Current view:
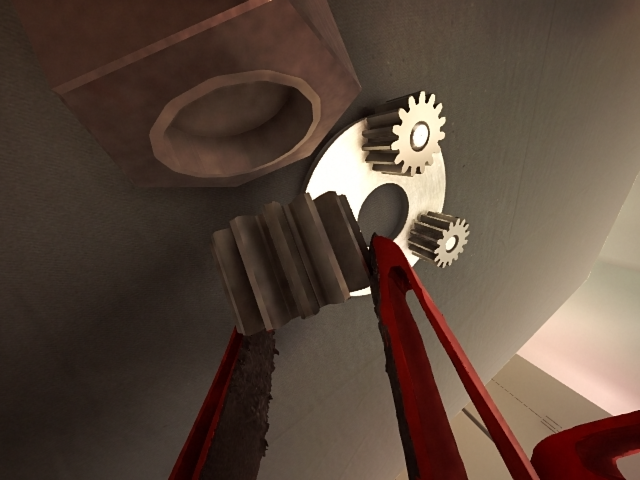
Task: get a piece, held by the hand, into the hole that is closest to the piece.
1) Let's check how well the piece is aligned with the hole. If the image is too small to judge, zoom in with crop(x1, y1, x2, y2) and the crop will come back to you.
crop(0, 20, 360, 380)
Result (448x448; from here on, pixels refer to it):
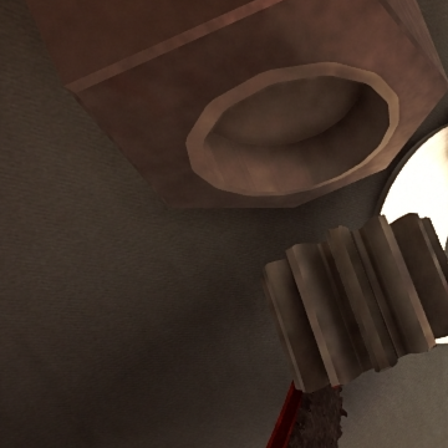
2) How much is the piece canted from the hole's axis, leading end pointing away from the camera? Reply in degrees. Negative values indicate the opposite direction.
+8
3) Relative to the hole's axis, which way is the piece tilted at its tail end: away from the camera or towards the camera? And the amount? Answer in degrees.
8 degrees towards
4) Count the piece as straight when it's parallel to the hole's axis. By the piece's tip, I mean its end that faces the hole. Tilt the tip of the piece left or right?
Left
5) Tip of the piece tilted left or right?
Right
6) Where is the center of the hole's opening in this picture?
[308, 149]
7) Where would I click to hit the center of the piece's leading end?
[351, 252]
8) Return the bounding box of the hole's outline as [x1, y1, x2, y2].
[203, 76, 389, 191]
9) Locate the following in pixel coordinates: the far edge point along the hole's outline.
[322, 182]
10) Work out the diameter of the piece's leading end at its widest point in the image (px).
180
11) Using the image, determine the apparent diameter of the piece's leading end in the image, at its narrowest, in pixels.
46
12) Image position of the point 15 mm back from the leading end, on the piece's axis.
[372, 308]
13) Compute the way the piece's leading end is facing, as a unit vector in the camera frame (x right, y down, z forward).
[-0.36, -0.93, 0.11]
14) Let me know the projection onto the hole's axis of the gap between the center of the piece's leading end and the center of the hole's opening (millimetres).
27.5
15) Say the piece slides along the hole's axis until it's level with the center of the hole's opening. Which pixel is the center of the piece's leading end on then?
[308, 149]
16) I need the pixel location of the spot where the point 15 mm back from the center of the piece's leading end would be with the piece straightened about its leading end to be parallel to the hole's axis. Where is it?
[374, 307]
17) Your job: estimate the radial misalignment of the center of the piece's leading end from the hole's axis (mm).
0.1
